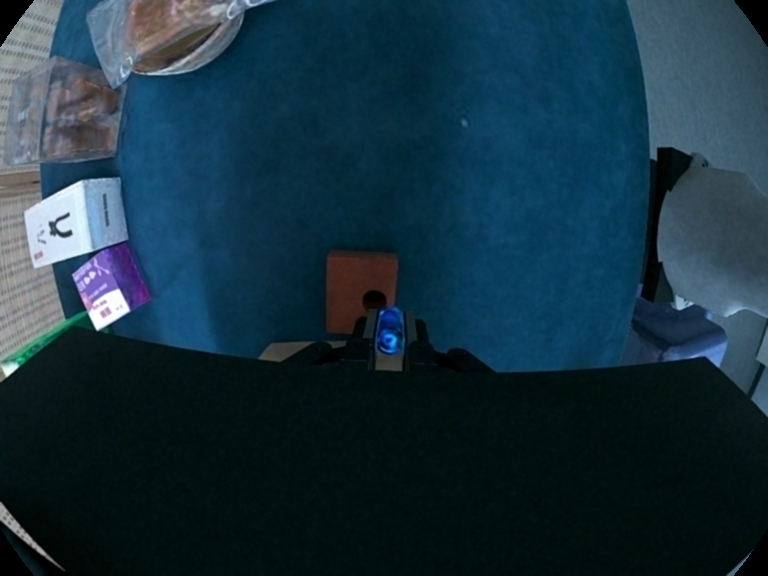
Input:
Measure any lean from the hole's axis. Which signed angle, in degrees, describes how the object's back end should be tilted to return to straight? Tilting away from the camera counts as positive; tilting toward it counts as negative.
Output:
+4°
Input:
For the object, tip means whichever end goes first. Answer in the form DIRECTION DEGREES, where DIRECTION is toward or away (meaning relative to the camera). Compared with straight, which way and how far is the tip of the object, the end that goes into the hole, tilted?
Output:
away 4
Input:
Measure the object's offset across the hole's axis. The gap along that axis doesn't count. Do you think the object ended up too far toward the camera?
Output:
No
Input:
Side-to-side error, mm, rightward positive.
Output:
10.8 mm
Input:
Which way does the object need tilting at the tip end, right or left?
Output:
Left
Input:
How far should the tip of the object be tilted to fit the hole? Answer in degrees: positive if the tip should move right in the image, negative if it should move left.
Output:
-4°
